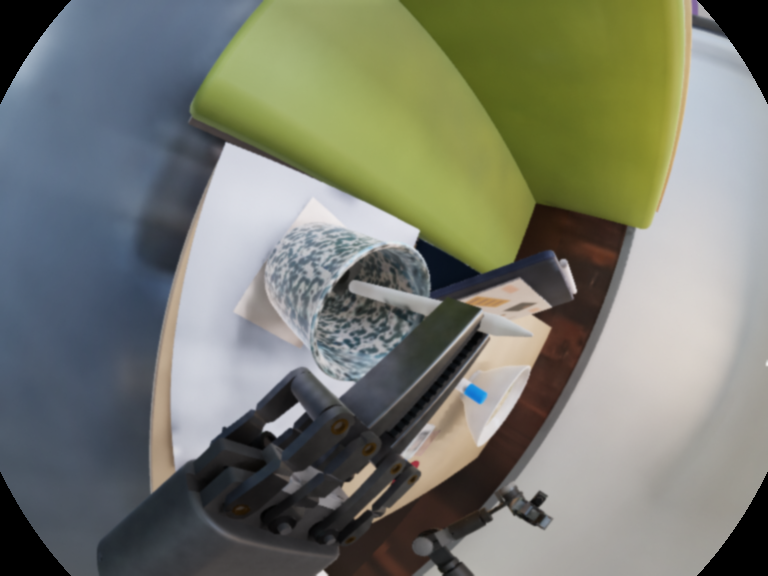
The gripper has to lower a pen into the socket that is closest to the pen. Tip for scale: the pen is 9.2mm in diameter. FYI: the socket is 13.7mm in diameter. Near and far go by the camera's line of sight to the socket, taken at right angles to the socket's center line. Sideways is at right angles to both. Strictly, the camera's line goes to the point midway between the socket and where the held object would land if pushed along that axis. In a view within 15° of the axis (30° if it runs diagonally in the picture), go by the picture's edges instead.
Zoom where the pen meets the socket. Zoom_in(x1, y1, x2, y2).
zoom_in(310, 220, 410, 320)
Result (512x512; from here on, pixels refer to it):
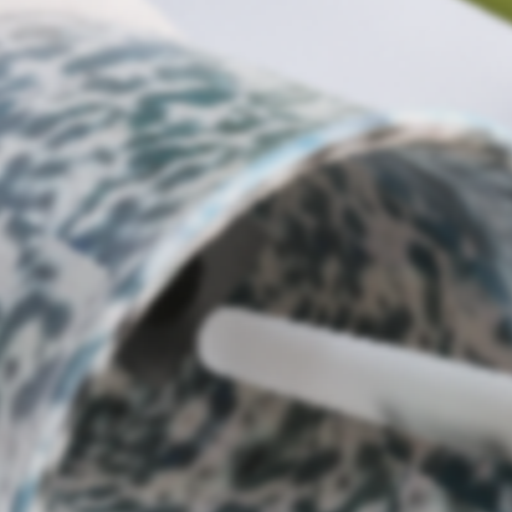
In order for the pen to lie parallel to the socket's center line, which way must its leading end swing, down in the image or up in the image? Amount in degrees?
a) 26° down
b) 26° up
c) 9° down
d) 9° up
d
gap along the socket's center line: 7.0 mm
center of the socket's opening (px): (162, 281)
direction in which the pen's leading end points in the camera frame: [-0.64, -0.16, 0.75]
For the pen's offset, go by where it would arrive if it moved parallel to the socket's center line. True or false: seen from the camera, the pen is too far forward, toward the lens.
False
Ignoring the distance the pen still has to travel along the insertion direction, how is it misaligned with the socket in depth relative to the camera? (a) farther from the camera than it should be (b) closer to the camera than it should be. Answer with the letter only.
a
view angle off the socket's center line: 40°
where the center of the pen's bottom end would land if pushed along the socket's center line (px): (189, 319)
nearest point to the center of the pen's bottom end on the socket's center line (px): (191, 299)
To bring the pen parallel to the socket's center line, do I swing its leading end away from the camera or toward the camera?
toward
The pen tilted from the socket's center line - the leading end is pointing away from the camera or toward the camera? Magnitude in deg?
away, 9°
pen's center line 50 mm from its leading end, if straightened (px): (472, 493)
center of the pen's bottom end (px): (218, 337)
